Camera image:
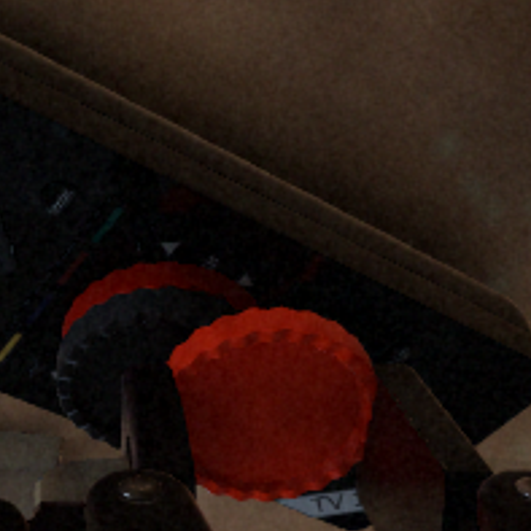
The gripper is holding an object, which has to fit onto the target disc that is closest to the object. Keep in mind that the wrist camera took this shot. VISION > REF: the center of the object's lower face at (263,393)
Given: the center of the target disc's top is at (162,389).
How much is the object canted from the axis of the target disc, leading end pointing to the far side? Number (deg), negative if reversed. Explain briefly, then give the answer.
Leading end at (263,393)
10 mm back along its center line: (274,439)
If it were straight, that would be at (271,446)
The difference has a component of 6.1 px to the near side
At about 4.42 px/mm, that's 6.1 / 4.42 = 1.4 mm
Its tail end leans asin(1.4 / 10) = 8° that way, so its leading end points to the far side
Final answer: 8

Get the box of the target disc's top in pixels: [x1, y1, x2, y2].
[56, 314, 269, 456]

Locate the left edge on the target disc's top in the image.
(57,399)

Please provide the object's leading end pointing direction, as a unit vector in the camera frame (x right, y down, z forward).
[0.00, -0.53, 0.85]

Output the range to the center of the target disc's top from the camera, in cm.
17.3 cm

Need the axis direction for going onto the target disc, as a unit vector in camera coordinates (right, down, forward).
[0.02, -0.65, 0.76]

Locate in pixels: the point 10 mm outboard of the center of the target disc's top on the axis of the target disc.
(165,440)

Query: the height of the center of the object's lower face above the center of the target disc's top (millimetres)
3.6

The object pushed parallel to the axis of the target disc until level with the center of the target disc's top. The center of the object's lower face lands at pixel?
(260,376)
